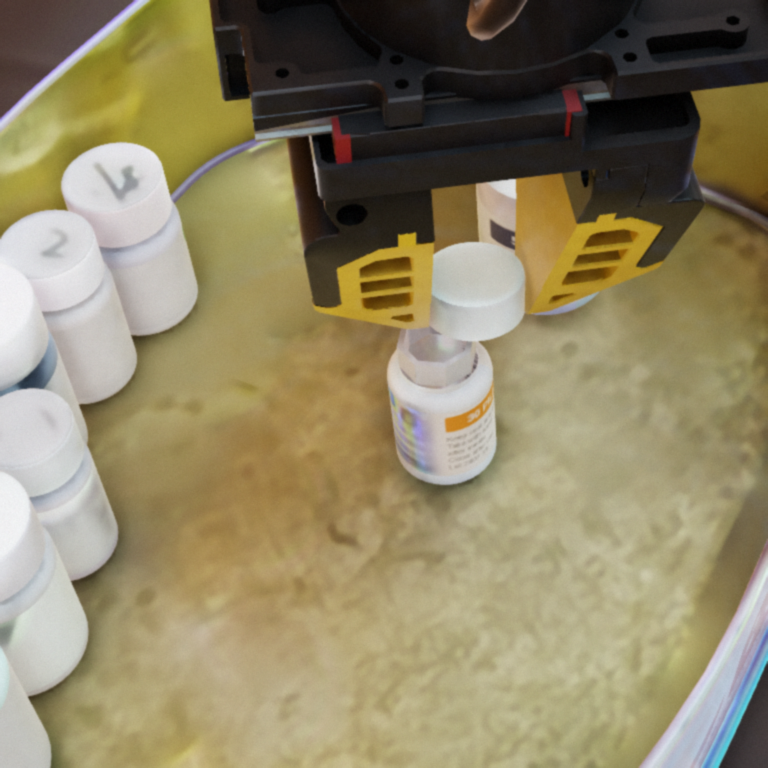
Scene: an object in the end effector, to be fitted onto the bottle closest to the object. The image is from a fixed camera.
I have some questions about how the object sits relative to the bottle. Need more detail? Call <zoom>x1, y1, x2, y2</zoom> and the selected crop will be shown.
<zoom>330, 220, 580, 470</zoom>
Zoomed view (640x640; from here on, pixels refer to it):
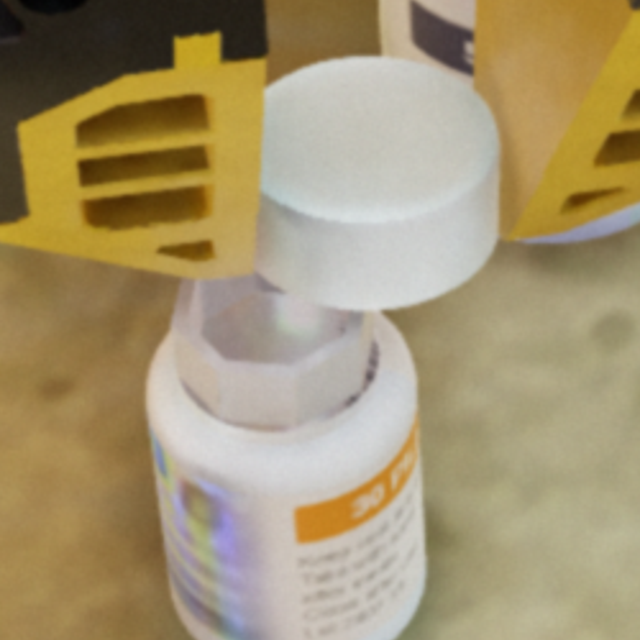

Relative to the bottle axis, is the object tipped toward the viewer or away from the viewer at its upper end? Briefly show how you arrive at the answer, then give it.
Leading end at [368, 227]
10 mm back along its center line: [366, 142]
If it were straight, that would be at [363, 152]
The difference has a component of 9.7 px away from the viewer
At about 8.0 px/mm, that's 9.7 / 8.0 = 1.2 mm
Its upper end leans asin(1.2 / 10) = 7° that way, so its leading end points toward the viewer
So: Away

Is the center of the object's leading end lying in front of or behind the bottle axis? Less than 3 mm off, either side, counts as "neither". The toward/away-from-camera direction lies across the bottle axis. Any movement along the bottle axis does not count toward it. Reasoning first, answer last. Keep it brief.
Leading end at [368, 227], bottle at [272, 303]
Gap along the axis ≈ 5.1 mm
Pushed straight on, it lands at [370, 265]
Its miss has a component of 30.3 px away from the viewer
Scale that way ≈ 8.02 px/mm
Offset = 30.3 / 8.02 = 3.8 mm
So: Behind

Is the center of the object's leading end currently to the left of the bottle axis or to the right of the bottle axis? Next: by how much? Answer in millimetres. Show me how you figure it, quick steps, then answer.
Leading end at [368, 227], bottle at [272, 303]
Gap along the axis ≈ 5.1 mm
Pushed straight on, it lands at [370, 265]
Its miss has a component of 100.1 px to the right
Scale that way ≈ 10.81 px/mm
Offset = 100.1 / 10.81 = 9.3 mm
So: 9.3 mm right
